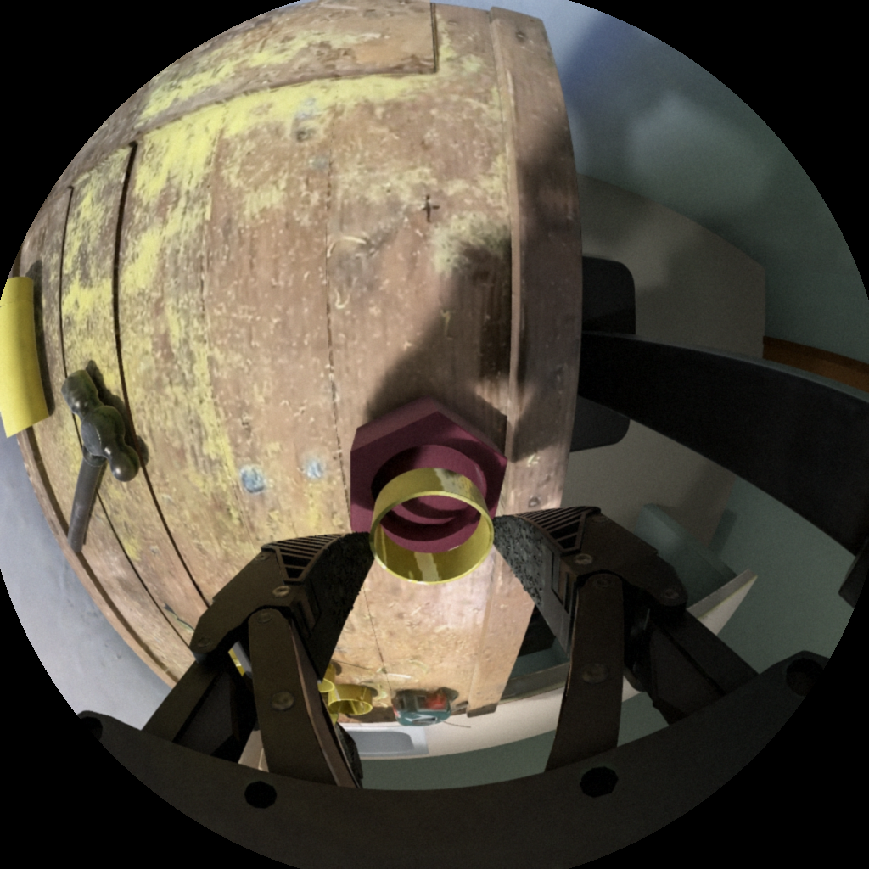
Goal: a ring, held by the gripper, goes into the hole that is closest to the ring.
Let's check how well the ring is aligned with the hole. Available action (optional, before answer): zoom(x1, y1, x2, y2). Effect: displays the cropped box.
zoom(310, 390, 530, 610)
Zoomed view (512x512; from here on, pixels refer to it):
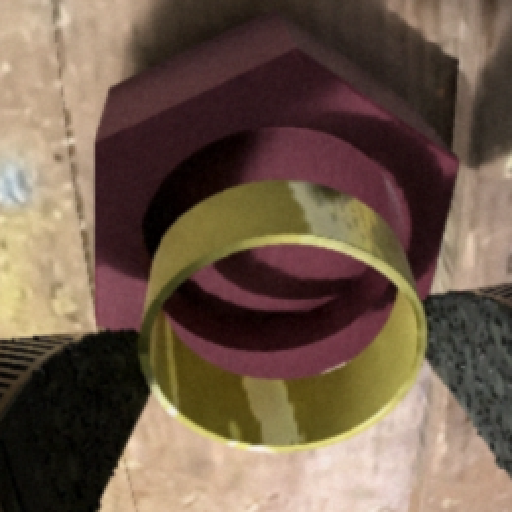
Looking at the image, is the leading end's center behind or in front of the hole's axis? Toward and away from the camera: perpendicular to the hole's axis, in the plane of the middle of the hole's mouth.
Behind
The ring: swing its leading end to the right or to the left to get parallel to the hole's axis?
Left
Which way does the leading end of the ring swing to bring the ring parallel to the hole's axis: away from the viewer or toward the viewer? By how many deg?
Away, 1°
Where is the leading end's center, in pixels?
(279,290)
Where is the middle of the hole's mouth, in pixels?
(273,249)
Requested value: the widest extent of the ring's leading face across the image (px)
258 px
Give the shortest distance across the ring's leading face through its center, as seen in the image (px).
203 px
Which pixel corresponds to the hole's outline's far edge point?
(297,349)
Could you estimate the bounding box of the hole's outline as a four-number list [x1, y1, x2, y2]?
[139, 127, 403, 351]
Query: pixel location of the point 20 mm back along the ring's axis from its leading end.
(285,356)
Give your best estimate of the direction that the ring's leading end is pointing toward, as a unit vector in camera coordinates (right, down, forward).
[-0.06, -0.37, 0.93]
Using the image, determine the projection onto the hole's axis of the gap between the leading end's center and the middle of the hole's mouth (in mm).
12.2 mm
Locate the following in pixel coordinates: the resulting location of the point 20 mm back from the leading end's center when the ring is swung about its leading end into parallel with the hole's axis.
(294,353)
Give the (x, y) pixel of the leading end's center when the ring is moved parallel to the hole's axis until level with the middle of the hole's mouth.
(272,258)
